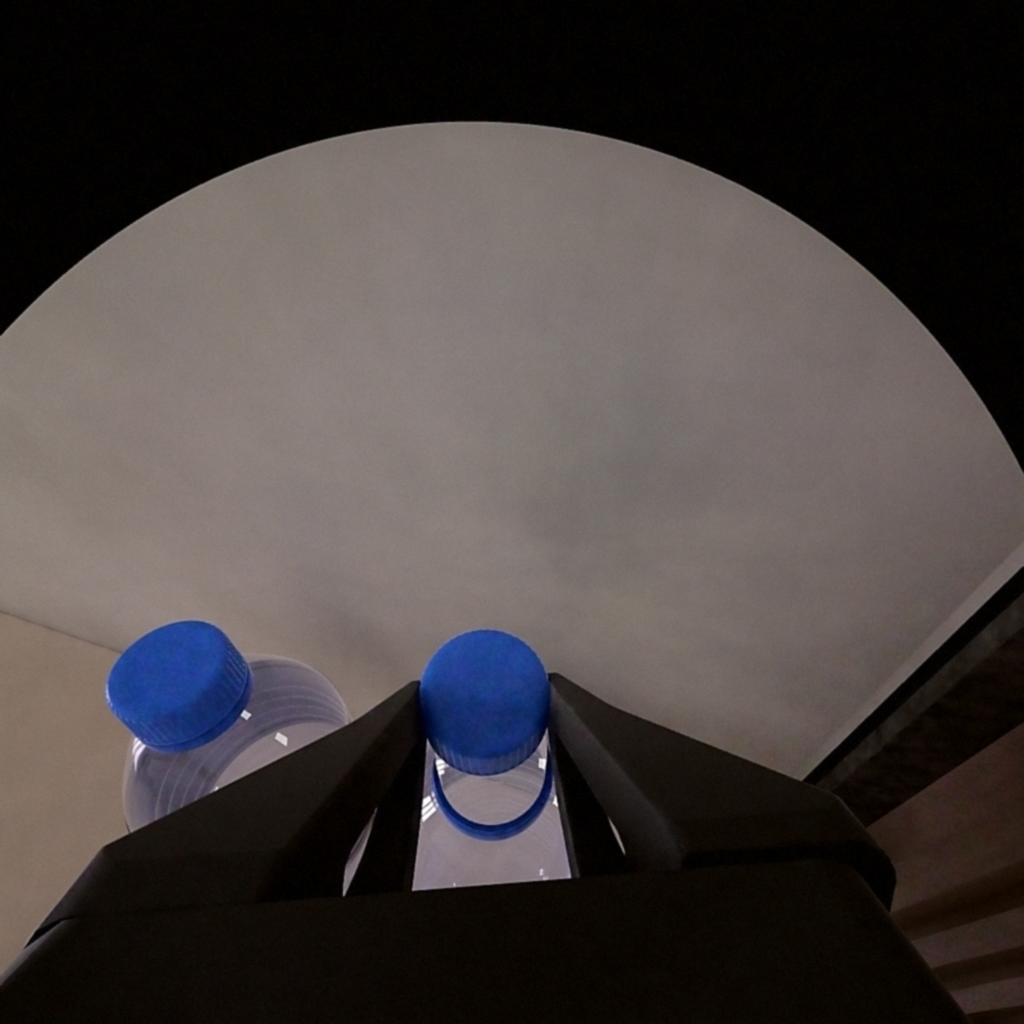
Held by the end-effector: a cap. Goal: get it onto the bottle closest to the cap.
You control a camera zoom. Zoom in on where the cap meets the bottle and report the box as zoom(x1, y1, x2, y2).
zoom(340, 570, 640, 870)
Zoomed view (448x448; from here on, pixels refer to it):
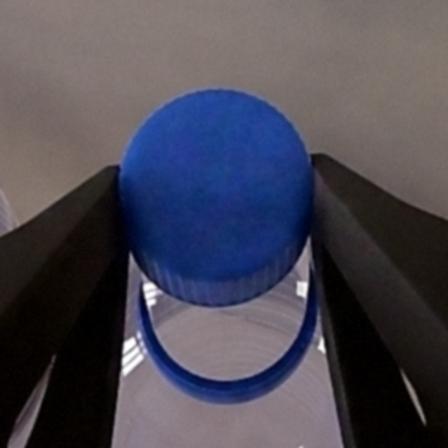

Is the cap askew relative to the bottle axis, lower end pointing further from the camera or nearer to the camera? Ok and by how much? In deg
7 degrees further

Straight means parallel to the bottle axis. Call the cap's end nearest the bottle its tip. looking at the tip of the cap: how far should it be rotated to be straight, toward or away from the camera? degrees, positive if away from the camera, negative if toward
-7°

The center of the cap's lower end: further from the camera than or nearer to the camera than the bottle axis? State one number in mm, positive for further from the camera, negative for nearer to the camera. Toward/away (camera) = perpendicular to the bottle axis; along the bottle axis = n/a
7.6

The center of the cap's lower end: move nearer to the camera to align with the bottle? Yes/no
yes

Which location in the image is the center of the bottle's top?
[226, 265]

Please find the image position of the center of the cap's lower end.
[218, 205]

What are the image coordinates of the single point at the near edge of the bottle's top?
[232, 357]

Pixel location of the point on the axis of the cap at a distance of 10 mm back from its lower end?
[216, 182]

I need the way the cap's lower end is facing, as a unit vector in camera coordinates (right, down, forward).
[-0.01, 0.63, 0.77]

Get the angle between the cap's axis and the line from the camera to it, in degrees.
19

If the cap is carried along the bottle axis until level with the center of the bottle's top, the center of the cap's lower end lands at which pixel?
[218, 217]
